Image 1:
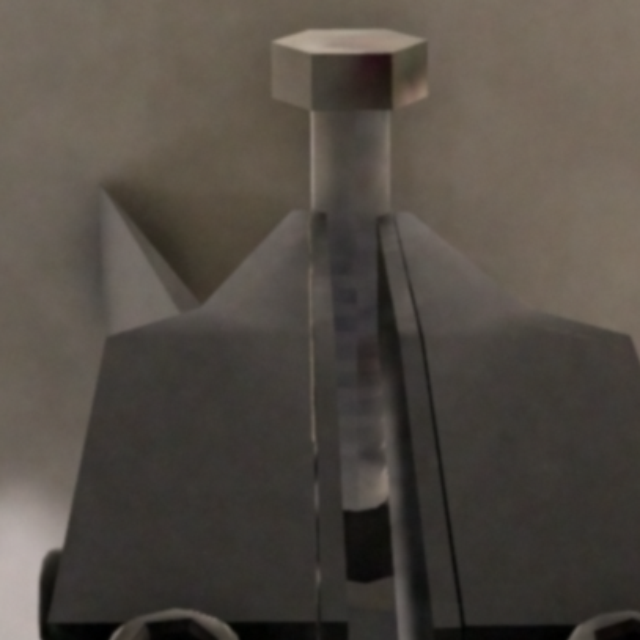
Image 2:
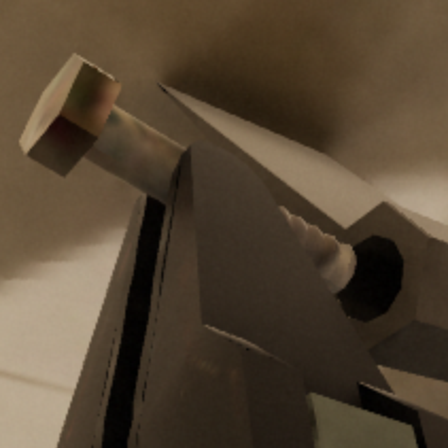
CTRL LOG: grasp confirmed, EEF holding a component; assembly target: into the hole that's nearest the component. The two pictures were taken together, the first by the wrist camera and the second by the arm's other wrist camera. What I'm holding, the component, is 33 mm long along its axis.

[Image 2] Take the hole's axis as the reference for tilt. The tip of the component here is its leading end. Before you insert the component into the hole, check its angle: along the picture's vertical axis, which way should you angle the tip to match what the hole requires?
Up

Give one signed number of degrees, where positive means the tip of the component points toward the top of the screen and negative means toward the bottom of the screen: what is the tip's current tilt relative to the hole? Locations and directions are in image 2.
-10

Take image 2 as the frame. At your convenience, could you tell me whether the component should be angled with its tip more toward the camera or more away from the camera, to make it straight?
Away
